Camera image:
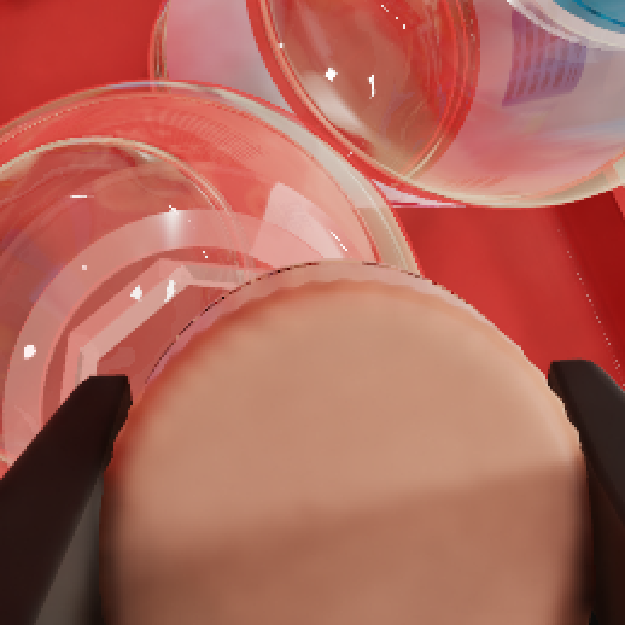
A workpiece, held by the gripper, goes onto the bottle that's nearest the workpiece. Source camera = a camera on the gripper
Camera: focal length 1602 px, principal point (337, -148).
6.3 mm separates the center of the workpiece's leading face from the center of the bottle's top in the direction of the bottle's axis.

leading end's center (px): (339, 481)
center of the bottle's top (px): (228, 432)
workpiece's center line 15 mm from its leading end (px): (346, 526)
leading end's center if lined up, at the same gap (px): (240, 444)
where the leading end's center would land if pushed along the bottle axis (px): (321, 467)
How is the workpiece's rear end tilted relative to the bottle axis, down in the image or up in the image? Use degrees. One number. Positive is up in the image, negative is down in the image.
-1.1
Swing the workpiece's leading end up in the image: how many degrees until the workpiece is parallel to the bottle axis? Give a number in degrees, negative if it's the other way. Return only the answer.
-1.1
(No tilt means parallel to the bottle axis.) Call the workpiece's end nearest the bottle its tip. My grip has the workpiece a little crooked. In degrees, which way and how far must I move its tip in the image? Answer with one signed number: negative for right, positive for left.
10.0°
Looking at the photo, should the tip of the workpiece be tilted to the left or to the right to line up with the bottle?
To the left.
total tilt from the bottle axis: 10.0°
